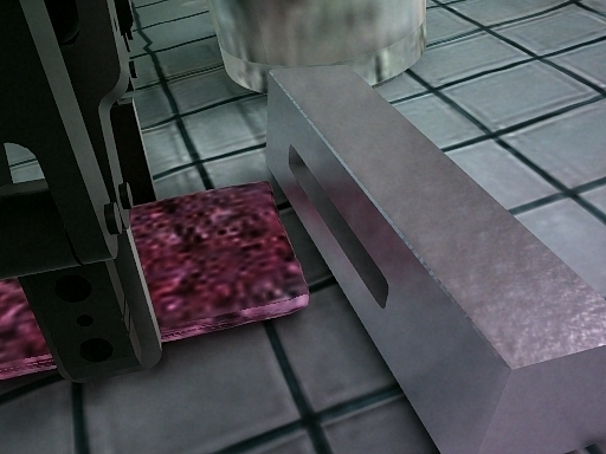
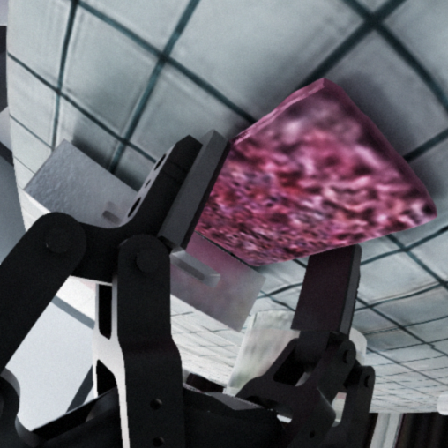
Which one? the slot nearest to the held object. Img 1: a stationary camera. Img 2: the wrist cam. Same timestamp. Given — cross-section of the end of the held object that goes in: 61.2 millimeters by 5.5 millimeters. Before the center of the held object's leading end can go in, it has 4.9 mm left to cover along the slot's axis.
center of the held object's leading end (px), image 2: (207, 235)
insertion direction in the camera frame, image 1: [0.94, -0.15, 0.31]
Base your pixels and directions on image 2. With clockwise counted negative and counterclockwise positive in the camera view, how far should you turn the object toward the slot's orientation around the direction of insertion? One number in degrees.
-4°
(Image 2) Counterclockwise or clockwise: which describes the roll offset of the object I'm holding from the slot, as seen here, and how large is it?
Counterclockwise, 4°.
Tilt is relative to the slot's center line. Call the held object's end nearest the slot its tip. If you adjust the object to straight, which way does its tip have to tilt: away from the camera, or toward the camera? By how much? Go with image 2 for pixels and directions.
Away from the camera, 12 degrees
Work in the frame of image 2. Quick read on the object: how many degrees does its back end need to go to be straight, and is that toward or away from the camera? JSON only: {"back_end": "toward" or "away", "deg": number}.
{"back_end": "toward", "deg": 12}
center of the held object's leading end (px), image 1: (289, 233)
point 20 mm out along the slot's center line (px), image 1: (252, 226)
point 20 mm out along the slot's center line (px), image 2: (172, 242)
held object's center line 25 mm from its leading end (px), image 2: (241, 222)
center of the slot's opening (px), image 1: (329, 214)
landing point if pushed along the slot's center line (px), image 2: (204, 236)
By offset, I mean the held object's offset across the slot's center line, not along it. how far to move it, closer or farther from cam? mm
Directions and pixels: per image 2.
closer, 21 mm
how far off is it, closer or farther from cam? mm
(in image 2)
farther, 21 mm
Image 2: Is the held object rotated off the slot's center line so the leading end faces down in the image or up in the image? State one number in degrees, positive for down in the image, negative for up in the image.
0
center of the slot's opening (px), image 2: (161, 246)
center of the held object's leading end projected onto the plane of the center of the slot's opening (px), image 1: (305, 230)
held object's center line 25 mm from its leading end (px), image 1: (200, 251)
